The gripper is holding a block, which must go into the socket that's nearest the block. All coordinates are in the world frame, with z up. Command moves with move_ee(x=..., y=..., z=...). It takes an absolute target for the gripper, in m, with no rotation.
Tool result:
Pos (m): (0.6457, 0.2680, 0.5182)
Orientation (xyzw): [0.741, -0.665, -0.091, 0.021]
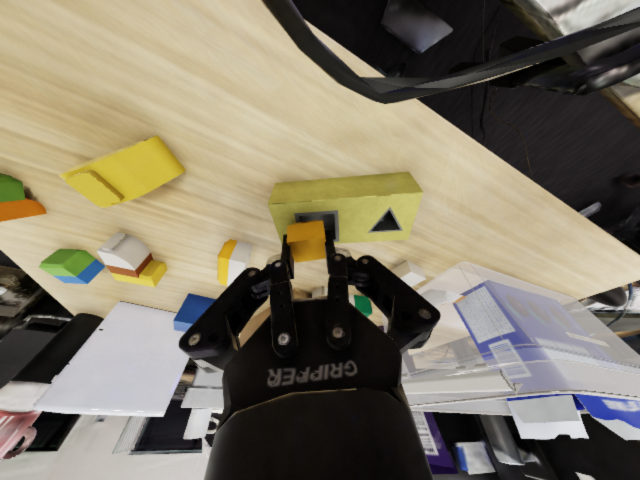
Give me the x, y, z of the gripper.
(0.6457, 0.2680, 0.5182)
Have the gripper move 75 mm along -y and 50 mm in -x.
move_ee(x=0.5957, y=0.1930, z=0.5182)
